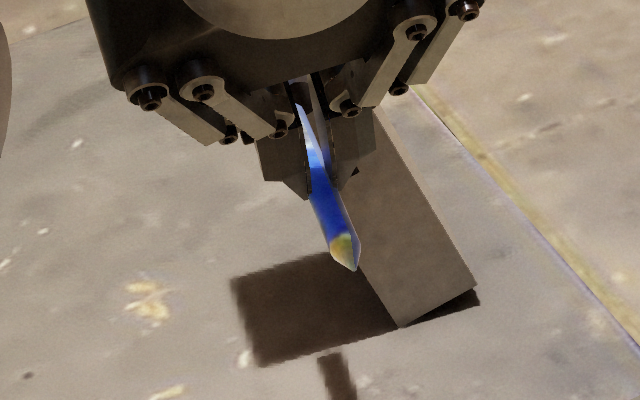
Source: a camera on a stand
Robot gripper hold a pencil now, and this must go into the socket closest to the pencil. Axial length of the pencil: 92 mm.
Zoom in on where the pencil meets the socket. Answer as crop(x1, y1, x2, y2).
crop(240, 70, 340, 170)
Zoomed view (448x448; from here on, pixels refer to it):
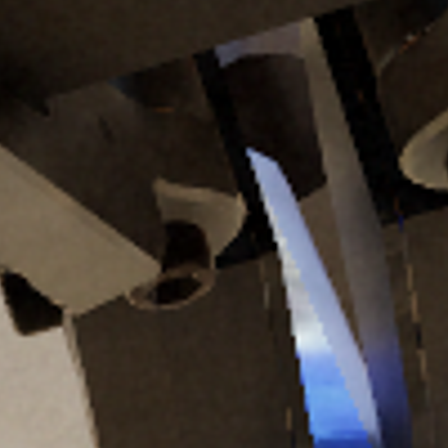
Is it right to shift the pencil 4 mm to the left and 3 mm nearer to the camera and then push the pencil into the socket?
No. That move goes the wrong way. Swing the pencil's rear end 4.8 degrees further from the camera, pivoting on its leading end. Move the pencil 4 mm to the right and 3 mm nearer to the camera. Then push it straight in.
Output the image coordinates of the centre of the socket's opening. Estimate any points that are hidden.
[261, 133]
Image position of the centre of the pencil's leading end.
[227, 204]
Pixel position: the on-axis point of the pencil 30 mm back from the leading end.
[313, 413]
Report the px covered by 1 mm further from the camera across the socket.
13.0
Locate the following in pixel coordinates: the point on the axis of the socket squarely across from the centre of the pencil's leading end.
[268, 149]
